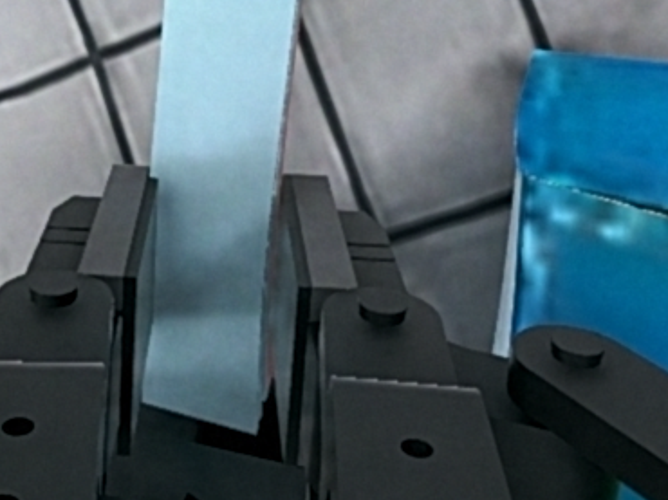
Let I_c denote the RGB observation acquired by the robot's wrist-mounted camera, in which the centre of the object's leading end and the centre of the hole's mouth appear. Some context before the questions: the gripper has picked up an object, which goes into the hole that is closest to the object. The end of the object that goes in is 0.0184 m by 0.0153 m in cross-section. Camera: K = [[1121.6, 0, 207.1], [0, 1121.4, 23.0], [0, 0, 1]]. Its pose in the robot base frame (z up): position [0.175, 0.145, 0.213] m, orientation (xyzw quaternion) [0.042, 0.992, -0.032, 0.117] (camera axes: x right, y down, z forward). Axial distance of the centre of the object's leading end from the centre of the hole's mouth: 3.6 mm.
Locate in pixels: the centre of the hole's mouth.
(253, 421)
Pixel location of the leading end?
(211, 381)
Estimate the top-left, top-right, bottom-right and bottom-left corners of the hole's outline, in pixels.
(204, 379), (328, 406), (307, 468), (171, 437)
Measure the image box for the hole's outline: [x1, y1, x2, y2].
[171, 379, 328, 468]
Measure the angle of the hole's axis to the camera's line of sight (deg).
58.1
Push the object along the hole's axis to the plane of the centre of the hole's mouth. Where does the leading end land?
(210, 404)
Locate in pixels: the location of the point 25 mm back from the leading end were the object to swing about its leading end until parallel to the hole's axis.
(223, 224)
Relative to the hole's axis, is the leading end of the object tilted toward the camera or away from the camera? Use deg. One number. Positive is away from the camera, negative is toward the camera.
11.9
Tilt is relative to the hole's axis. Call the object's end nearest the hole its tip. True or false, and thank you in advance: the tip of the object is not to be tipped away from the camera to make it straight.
True
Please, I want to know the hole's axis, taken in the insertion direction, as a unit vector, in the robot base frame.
[0.20, 0.95, -0.25]
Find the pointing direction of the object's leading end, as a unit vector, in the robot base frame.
[0.23, 0.87, -0.44]
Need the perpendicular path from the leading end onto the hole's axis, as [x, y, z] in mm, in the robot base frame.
[-6.8, 2.0, 2.1]
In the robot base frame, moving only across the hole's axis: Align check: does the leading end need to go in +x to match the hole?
No
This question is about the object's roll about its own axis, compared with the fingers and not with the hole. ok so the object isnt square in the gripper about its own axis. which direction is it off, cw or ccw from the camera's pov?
cw
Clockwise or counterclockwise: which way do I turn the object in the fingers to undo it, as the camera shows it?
counterclockwise
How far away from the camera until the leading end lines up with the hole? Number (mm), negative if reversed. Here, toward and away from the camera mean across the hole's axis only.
-3.5
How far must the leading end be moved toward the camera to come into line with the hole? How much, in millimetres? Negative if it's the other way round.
3.5
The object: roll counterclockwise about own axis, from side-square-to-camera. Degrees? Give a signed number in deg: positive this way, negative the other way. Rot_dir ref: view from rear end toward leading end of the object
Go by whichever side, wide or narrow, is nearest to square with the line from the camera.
-15.3
